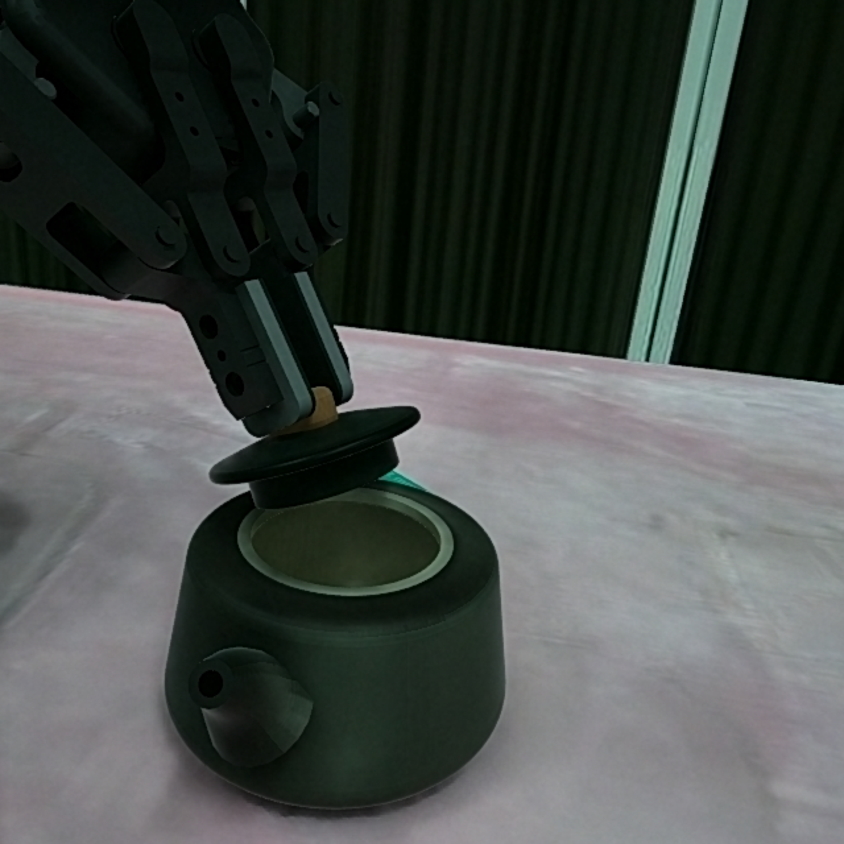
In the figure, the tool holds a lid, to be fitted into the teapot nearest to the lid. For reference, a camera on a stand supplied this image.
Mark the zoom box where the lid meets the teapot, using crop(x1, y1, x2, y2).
crop(60, 320, 510, 770)
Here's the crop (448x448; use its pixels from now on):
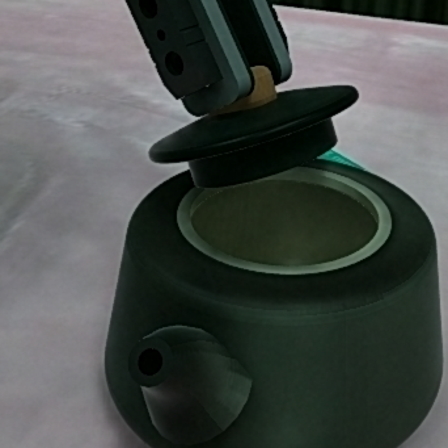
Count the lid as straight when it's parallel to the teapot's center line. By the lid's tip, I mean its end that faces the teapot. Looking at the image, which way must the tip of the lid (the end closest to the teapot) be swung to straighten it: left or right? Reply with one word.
left
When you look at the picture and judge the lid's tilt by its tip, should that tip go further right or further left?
The tip should go further left.
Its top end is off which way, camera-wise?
Away from the camera.
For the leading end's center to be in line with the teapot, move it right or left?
right
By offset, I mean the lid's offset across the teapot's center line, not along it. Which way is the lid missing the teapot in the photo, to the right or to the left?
It's missing it to the left.
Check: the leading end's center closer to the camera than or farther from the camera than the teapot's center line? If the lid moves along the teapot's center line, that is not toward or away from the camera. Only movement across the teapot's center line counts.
farther
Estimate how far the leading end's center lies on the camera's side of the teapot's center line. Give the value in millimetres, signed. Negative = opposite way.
-8.5
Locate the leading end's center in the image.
(266, 161)
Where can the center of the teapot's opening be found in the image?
(285, 212)
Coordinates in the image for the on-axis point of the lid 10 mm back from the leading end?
(256, 128)
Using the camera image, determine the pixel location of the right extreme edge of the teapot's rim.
(379, 216)
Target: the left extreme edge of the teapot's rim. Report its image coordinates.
(190, 208)
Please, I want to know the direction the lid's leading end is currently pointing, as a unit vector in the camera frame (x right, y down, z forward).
[0.27, 0.95, 0.15]
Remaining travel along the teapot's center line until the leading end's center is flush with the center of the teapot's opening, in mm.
11.4 mm
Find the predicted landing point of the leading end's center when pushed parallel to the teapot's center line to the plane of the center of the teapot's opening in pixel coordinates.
(265, 196)
